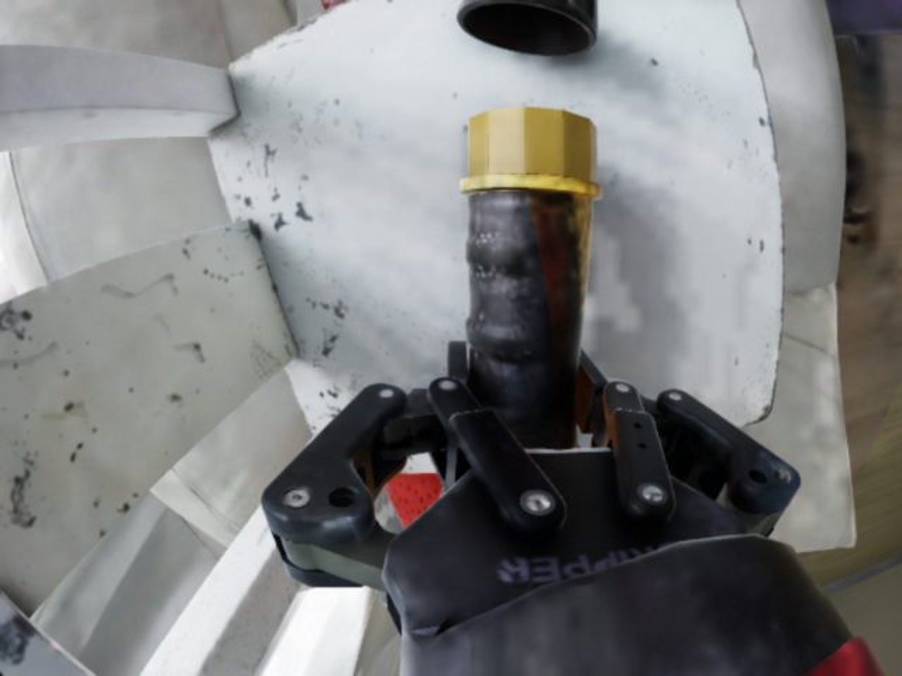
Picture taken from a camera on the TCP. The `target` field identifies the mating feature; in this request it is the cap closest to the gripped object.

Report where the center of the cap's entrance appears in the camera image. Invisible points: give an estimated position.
[526, 31]
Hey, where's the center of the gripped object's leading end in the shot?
[531, 125]
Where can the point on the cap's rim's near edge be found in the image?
[528, 4]
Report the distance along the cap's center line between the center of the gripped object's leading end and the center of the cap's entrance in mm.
38.2 mm
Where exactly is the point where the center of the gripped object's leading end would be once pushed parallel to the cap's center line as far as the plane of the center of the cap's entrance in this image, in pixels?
[546, 32]
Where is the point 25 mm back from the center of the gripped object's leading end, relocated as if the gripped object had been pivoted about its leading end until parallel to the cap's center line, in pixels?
[520, 191]
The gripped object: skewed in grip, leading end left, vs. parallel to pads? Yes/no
yes
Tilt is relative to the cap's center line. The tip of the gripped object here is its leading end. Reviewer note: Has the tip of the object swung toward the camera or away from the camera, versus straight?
The tip has swung 5° away from the camera.
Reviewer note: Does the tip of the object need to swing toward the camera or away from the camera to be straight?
The tip needs to swing 5° toward the camera.
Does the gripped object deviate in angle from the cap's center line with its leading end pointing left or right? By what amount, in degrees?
9° left
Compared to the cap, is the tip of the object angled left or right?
Left.
